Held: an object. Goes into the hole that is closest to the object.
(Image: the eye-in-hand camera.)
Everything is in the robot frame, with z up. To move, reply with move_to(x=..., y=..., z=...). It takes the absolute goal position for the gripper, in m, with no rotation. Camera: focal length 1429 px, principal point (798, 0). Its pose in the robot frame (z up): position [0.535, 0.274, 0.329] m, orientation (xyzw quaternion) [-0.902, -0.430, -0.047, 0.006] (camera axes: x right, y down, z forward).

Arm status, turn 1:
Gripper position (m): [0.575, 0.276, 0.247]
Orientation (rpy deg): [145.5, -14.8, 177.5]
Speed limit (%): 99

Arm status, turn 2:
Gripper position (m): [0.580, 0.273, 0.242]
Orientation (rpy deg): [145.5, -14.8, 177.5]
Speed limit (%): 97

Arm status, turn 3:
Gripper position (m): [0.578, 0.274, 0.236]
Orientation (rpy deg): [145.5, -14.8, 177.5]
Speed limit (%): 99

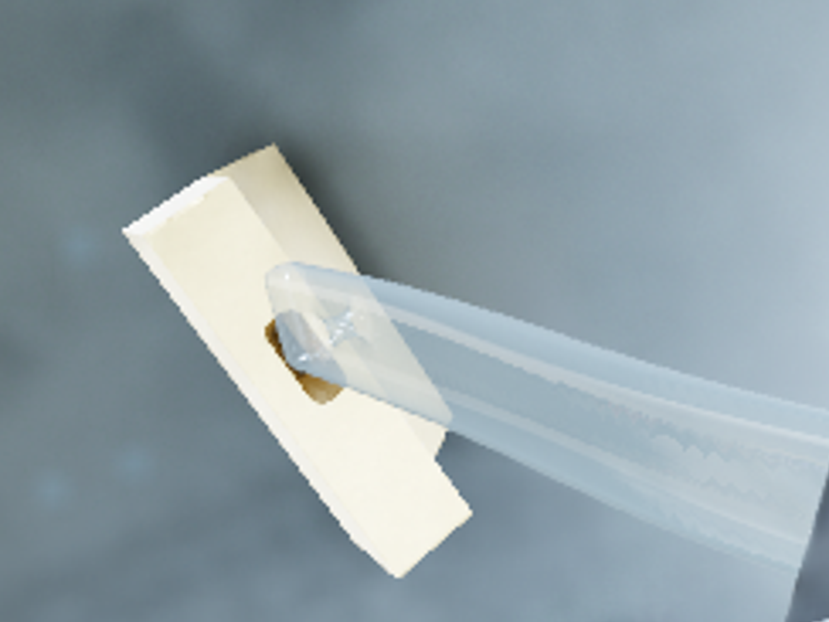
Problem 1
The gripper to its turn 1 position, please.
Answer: move_to(x=0.575, y=0.276, z=0.247)
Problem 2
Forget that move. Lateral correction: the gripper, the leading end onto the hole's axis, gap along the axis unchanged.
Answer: move_to(x=0.589, y=0.273, z=0.235)
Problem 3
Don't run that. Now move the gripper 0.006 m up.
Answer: move_to(x=0.578, y=0.274, z=0.242)
